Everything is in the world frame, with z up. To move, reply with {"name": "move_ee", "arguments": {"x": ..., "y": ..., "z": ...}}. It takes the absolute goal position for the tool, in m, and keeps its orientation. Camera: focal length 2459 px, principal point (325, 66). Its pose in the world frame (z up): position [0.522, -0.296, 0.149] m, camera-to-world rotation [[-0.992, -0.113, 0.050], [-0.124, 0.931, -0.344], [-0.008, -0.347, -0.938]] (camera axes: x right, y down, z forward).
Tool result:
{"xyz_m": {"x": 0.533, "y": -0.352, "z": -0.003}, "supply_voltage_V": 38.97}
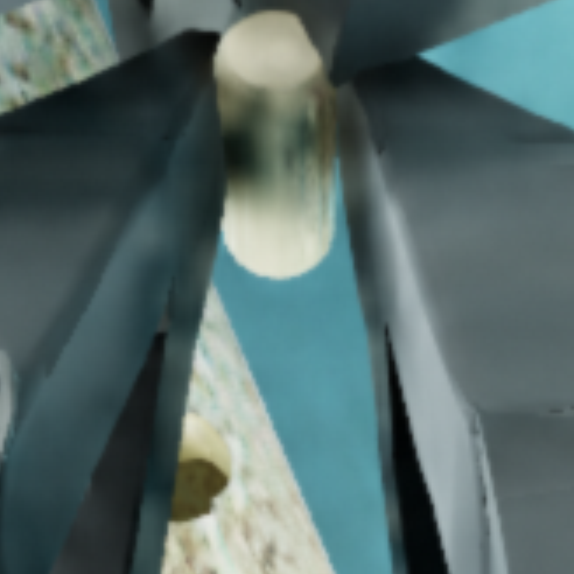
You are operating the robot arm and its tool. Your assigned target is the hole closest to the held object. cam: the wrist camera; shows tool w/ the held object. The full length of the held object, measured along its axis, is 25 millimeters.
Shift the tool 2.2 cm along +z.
{"name": "move_ee", "arguments": {"x": 0.533, "y": -0.352, "z": 0.019}}
